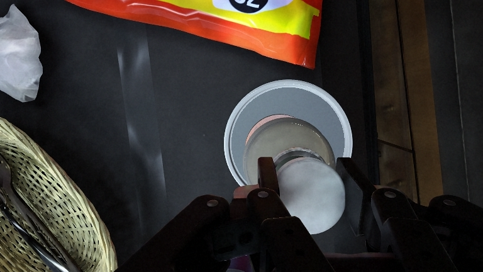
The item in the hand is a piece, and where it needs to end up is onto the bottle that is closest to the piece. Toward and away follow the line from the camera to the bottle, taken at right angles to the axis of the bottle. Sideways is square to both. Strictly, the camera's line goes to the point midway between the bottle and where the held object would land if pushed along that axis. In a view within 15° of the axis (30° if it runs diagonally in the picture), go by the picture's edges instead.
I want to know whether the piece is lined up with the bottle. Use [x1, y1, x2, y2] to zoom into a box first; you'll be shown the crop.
[240, 130, 360, 250]
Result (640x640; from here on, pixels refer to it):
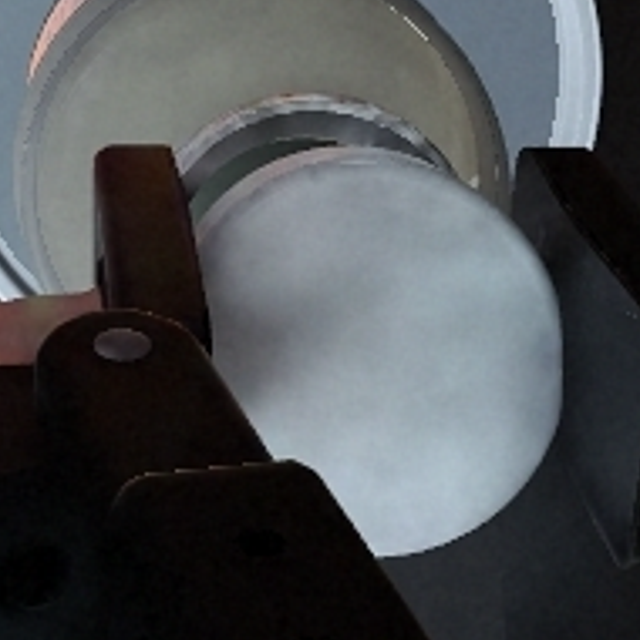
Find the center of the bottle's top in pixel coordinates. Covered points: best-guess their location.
(315, 274)
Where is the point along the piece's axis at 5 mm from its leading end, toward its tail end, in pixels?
(360, 350)
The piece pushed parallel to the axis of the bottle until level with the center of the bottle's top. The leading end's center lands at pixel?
(327, 297)
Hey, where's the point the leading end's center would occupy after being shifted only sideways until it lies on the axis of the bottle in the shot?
(338, 313)
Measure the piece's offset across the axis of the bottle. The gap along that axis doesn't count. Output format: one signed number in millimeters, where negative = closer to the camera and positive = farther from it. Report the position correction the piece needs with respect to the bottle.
-3
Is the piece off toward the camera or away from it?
away
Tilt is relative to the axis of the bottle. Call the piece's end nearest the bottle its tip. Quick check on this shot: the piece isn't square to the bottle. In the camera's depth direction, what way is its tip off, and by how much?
Away from the camera, 4°
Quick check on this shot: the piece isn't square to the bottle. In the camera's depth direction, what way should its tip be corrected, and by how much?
Toward the camera, 4°
